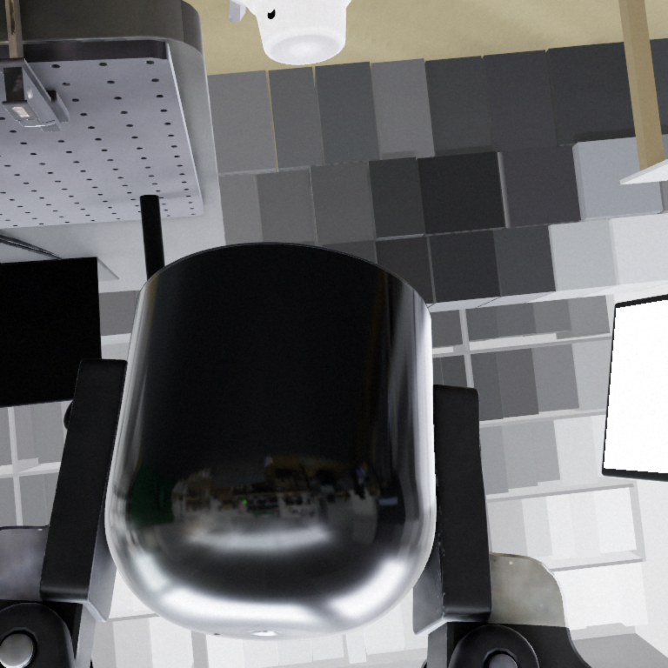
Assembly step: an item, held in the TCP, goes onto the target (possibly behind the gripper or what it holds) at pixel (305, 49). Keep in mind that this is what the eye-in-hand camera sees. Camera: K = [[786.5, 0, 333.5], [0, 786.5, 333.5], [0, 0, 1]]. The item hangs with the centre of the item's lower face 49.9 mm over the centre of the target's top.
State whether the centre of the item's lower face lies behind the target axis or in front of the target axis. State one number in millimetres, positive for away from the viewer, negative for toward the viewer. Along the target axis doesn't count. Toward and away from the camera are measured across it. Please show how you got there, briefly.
Leading end at [284, 326], target at [305, 49]
Gap along the axis ≈ 49.9 mm
Pushed straight on, it lands at [258, 58]
Its miss has a component of 4.6 px away from the viewer
Scale that way ≈ 2.27 px/mm
Offset = 4.6 / 2.27 = 2.0 mm
Final answer: 2.0
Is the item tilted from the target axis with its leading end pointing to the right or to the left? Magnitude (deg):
right, 7 degrees
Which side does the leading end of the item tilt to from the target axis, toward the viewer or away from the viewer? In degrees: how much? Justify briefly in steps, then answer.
If it were straight, the item would be seen about 86° from end-on
It's seen about 61° from end-on
Its back end leans 86 - 61 = 25° toward the viewer, so its leading end points away from the viewer
Final answer: away, 25 degrees
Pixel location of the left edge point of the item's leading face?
[139, 325]
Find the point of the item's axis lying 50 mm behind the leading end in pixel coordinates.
[265, 616]
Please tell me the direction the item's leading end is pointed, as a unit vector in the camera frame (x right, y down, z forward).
[0.03, -0.87, 0.48]
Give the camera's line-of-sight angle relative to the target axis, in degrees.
67 degrees
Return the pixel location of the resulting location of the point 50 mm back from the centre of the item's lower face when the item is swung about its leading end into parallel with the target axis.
[312, 606]
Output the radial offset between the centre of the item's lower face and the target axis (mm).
9.0 mm
